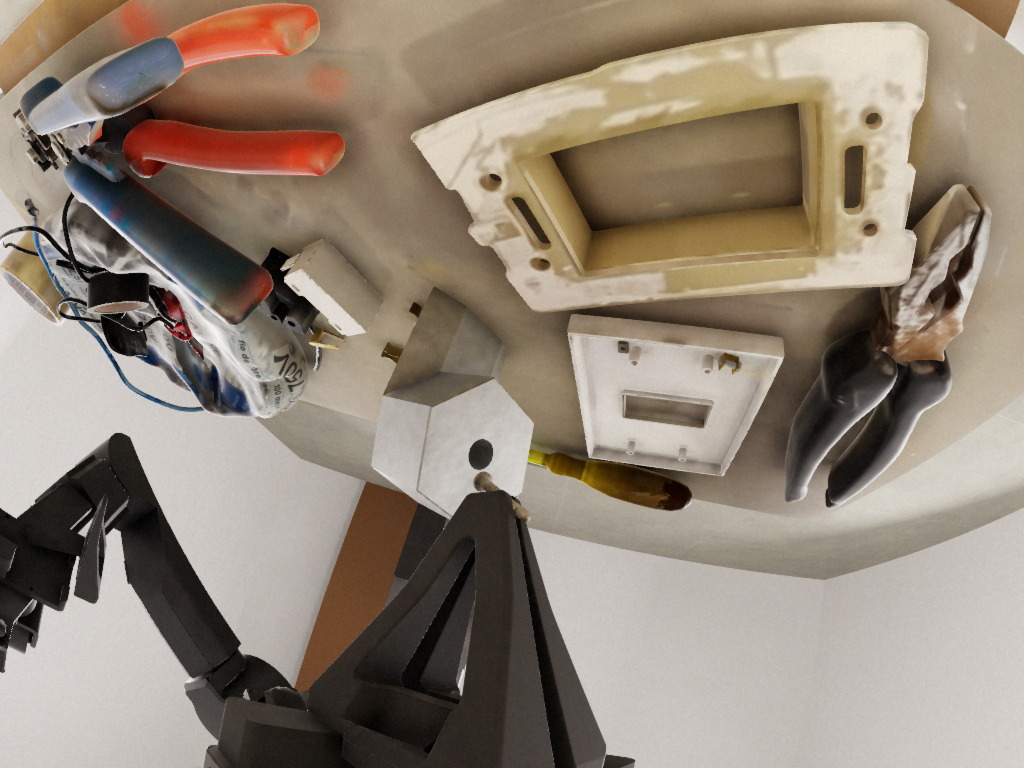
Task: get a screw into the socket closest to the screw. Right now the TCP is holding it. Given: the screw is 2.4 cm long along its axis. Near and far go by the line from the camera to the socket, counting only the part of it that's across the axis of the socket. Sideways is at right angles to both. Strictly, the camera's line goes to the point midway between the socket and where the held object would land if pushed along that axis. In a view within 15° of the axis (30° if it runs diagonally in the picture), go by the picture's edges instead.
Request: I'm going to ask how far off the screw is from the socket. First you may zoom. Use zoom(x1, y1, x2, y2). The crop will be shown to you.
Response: zoom(360, 370, 560, 570)
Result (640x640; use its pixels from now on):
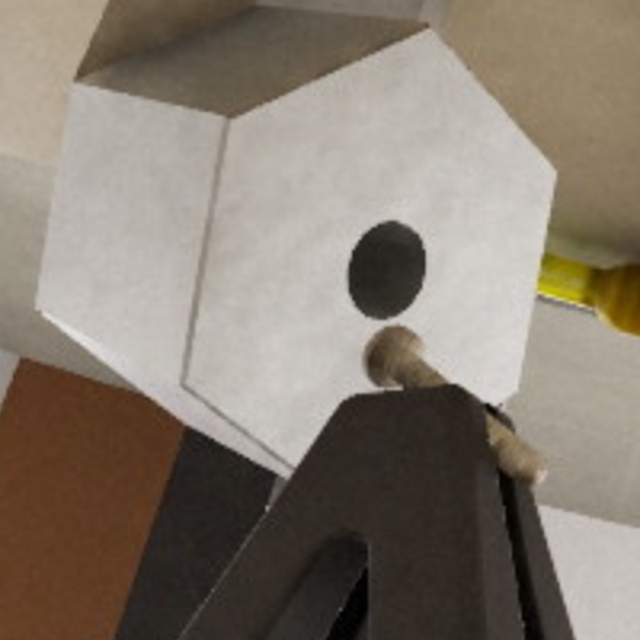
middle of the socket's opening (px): (387, 270)
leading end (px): (385, 350)
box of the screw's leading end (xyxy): [356, 321, 413, 379]
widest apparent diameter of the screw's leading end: 65 px
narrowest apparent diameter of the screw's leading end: 48 px
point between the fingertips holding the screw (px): (426, 402)
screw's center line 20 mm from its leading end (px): (507, 451)
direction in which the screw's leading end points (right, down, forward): [-0.57, -0.28, 0.77]
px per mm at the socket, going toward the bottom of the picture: 9.5
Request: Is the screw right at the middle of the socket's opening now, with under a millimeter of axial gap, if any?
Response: no
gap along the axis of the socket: 12 mm
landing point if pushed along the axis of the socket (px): (312, 322)
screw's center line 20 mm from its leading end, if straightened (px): (531, 404)
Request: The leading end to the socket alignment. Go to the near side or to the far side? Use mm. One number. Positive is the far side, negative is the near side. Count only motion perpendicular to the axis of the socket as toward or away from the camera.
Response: 7
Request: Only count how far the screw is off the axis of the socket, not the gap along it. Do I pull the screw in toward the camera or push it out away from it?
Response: Push it out away from the camera, 7 mm.
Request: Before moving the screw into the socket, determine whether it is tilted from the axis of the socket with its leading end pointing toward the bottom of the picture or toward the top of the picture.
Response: up
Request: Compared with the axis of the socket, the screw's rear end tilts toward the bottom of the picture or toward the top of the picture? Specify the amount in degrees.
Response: down, 13°
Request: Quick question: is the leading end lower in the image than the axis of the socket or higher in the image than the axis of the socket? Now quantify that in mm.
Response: lower, 8 mm
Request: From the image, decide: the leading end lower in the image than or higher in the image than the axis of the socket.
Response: lower
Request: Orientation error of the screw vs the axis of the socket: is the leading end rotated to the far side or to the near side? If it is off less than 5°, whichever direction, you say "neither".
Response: neither
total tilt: 13°
